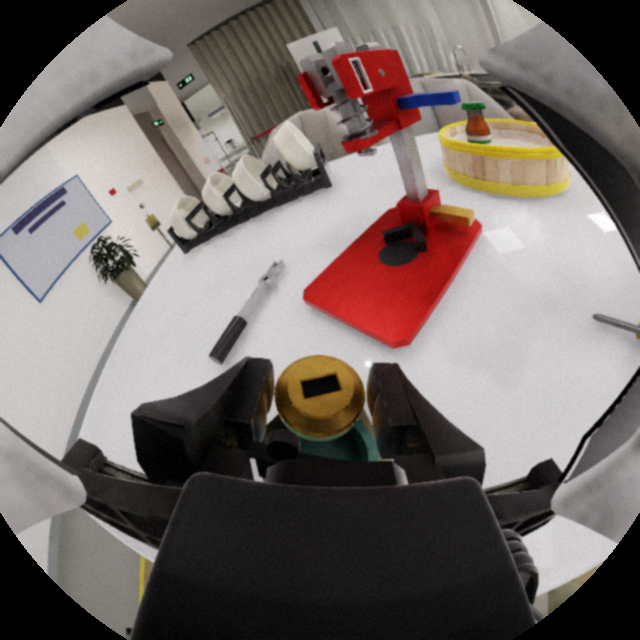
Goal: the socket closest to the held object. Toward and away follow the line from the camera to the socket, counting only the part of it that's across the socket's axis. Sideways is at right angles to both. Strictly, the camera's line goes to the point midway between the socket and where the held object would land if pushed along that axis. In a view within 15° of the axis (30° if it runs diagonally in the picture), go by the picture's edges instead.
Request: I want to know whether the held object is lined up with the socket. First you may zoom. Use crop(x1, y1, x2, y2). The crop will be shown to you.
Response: crop(160, 290, 420, 550)
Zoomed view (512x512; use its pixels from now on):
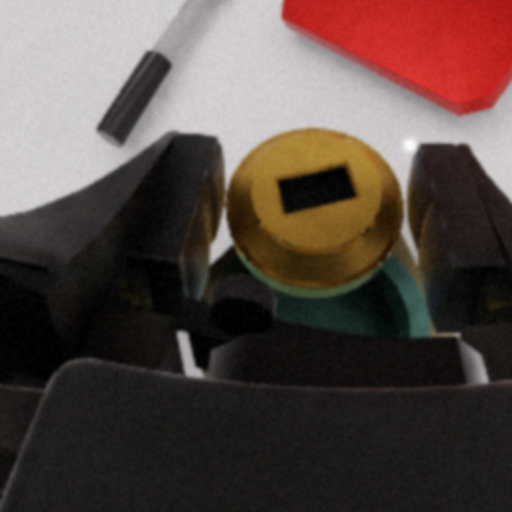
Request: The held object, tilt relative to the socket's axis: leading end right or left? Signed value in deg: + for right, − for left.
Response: 4
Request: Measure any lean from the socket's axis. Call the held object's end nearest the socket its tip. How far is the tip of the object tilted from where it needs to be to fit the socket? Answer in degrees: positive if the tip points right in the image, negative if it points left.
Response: +4°
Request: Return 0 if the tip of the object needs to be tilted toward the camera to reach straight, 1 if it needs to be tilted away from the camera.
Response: 0
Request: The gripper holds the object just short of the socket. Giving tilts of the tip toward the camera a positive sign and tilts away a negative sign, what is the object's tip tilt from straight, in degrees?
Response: -6°
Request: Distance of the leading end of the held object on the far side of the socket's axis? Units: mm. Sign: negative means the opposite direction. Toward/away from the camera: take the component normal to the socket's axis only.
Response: 23.8
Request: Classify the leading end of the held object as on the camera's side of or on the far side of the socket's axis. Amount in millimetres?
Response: Far side, 23.8 mm
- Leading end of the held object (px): [313, 217]
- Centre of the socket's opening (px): [321, 325]
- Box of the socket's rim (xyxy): [229, 244, 410, 412]
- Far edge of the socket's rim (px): [352, 250]
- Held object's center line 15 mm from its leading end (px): [316, 191]
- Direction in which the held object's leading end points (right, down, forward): [-0.04, 0.65, 0.76]
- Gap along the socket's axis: 6.6 mm
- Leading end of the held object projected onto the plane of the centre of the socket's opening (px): [310, 228]
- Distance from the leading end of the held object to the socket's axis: 26.9 mm
